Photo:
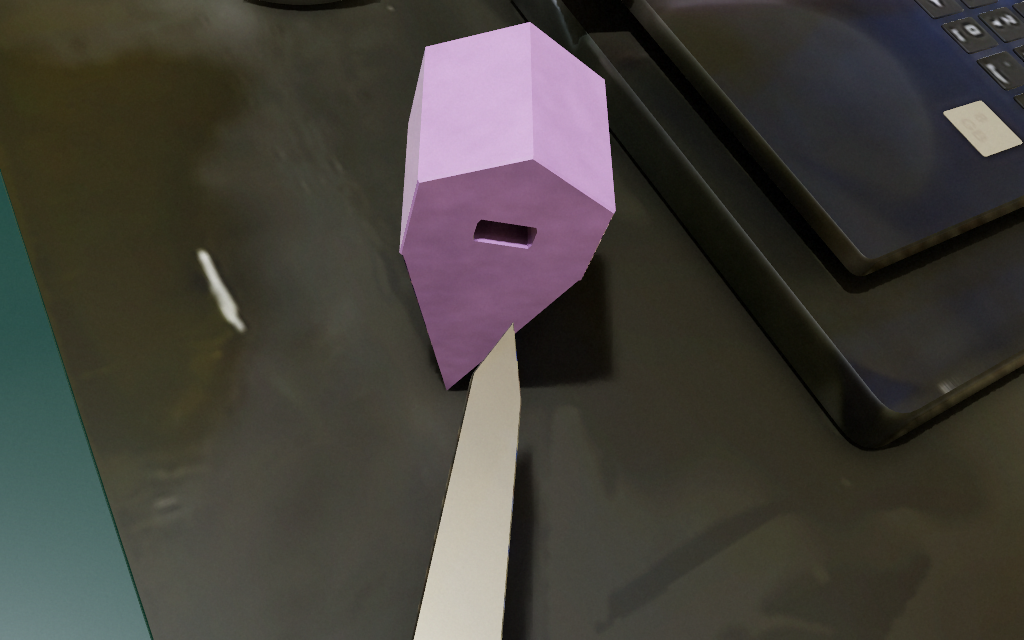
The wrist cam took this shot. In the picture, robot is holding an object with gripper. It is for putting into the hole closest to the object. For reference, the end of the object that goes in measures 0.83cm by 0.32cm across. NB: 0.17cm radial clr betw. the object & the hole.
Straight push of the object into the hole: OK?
No. Tilt the object's back end 11.8 degrees to the right, pivoting on its leading end. Move the object 4 mm toward the viewer. Then slide it straight in.
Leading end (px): (511, 325)
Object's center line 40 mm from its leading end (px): (463, 522)
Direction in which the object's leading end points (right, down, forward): [0.20, -0.80, 0.57]
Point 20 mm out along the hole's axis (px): (505, 320)
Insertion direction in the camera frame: [-0.01, -0.82, 0.57]
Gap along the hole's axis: 19 mm
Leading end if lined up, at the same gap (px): (505, 313)
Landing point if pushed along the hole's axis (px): (510, 246)
